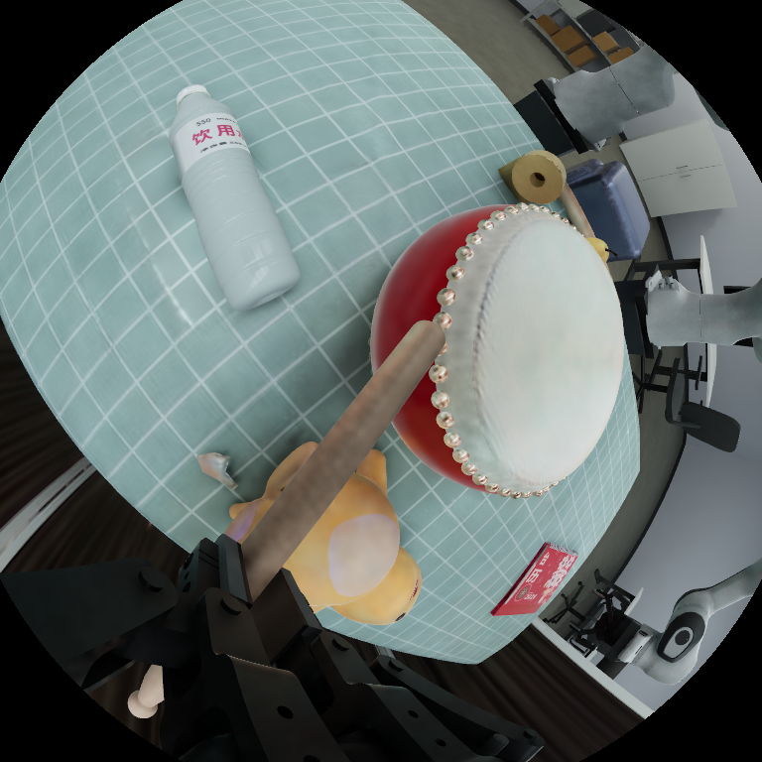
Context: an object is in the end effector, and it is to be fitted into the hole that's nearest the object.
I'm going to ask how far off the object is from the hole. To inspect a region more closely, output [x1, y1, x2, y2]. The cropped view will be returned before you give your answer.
[290, 120, 660, 490]
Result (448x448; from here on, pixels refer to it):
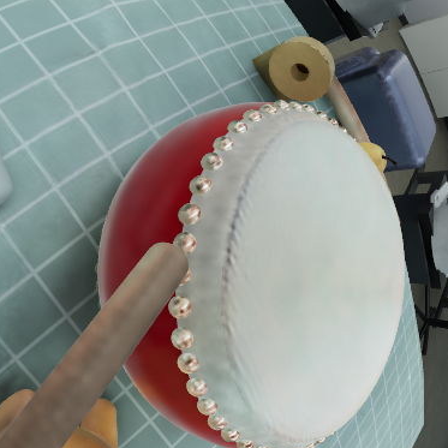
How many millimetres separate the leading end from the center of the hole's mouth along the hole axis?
Unclear from this far: about 241 to 278 mm. A closer look would settle it.
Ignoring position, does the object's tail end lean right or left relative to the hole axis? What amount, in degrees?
1.4° left
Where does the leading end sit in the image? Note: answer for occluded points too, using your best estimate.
(173, 254)
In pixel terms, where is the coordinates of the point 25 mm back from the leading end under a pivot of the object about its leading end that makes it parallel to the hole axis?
(136, 305)
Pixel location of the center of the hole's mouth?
(299, 72)
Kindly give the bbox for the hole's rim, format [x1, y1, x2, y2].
[290, 63, 309, 81]
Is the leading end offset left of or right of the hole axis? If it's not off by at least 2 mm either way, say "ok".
right
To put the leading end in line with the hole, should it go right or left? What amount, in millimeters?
3.1 mm left
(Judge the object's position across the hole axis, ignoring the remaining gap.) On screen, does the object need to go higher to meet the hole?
No
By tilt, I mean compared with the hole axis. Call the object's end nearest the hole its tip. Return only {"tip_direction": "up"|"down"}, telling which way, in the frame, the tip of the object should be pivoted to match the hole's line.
{"tip_direction": "down"}
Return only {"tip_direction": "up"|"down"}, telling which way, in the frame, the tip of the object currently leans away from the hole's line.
{"tip_direction": "up"}
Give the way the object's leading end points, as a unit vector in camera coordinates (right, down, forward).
[0.57, -0.74, 0.36]
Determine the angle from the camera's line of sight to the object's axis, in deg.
55.0
